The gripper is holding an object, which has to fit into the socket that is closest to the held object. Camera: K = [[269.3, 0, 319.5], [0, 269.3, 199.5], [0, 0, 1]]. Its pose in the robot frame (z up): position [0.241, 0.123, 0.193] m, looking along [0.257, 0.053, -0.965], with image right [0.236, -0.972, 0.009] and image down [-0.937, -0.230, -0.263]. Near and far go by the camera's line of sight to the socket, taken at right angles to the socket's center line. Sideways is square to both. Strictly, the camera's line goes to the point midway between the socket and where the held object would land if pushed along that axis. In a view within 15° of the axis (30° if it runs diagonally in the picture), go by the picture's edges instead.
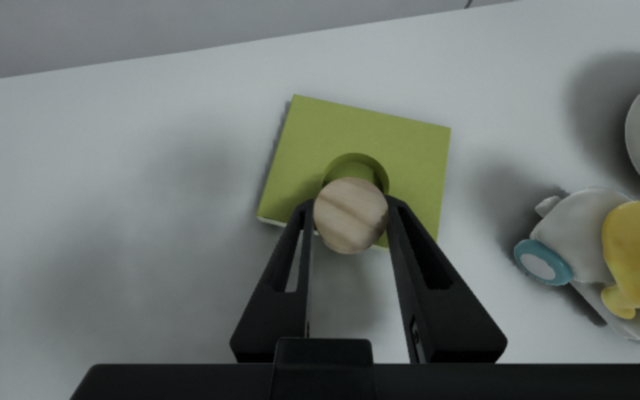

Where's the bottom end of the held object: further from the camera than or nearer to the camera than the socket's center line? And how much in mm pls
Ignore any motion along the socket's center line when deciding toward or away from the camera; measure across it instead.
Nearer, 22.0 mm
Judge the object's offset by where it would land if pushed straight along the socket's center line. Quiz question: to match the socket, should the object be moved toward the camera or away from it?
Away from it
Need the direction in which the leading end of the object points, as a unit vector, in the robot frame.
[0.01, -0.06, -1.00]
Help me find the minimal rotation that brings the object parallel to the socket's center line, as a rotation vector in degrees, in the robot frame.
[4, 1, 0]
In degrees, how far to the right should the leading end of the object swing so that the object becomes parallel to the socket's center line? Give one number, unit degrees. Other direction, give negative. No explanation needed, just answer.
-3
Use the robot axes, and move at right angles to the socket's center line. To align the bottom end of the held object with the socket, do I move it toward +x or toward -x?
+x
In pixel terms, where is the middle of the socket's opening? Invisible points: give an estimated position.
(355, 183)
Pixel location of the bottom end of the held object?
(348, 221)
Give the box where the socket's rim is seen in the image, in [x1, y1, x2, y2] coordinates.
[321, 152, 389, 216]
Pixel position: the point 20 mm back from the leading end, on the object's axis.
(350, 212)
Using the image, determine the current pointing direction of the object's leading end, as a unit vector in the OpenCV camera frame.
[0.05, 0.27, 0.96]
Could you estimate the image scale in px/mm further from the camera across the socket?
1.8
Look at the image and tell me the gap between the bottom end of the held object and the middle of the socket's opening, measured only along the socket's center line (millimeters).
6.7 mm
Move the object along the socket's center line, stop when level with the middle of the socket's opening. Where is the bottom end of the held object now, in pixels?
(346, 224)
